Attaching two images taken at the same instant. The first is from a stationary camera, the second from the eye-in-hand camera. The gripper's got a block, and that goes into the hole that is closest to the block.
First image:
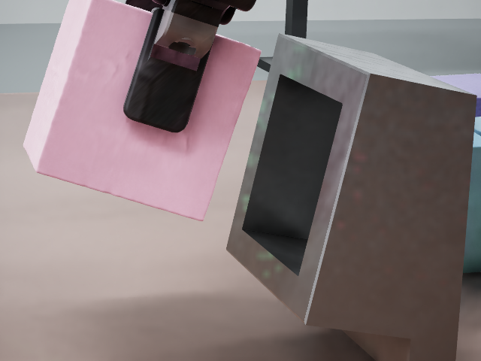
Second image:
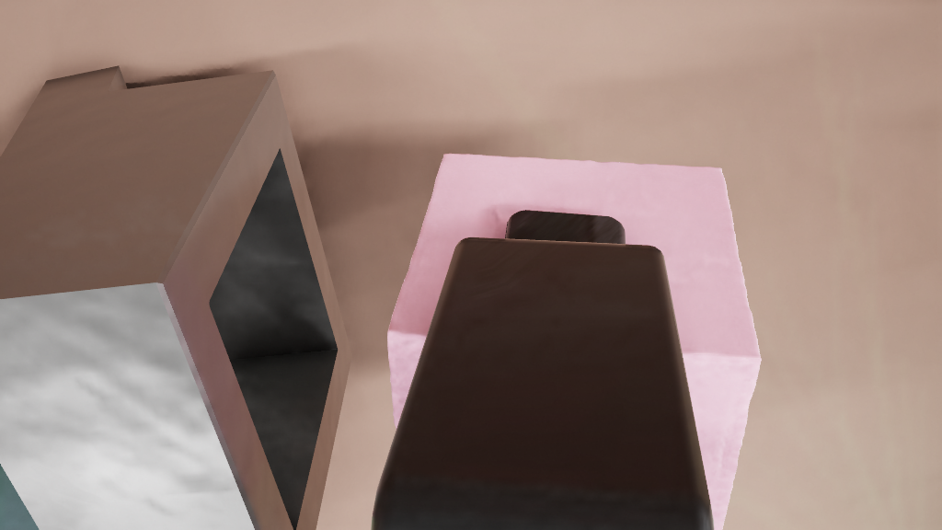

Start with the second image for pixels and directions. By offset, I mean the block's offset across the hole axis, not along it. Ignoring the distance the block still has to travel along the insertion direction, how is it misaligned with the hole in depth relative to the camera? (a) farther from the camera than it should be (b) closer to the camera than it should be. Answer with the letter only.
b
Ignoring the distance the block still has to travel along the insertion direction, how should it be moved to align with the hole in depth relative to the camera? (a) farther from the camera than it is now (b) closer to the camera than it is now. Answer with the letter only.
a
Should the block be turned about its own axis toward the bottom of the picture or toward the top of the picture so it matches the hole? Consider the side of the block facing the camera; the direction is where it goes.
up
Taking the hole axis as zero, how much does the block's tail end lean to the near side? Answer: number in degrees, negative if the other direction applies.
0
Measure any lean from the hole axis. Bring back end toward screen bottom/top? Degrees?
Toward screen top, 9°
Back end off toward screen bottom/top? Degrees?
Toward screen bottom, 9°
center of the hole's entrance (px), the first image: (289, 170)
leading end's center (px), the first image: (216, 125)
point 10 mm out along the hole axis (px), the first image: (264, 166)
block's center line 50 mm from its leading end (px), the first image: (84, 83)
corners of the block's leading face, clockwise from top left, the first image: (226, 35), (264, 51), (206, 225), (175, 190)
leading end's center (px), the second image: (423, 347)
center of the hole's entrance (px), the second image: (286, 331)
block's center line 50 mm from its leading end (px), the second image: (664, 362)
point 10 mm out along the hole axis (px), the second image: (330, 326)
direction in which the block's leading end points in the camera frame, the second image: [-0.99, -0.05, 0.11]
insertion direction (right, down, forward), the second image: [-0.99, 0.10, 0.10]
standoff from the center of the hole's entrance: 32 mm
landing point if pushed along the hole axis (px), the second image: (275, 361)
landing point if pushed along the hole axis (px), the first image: (297, 140)
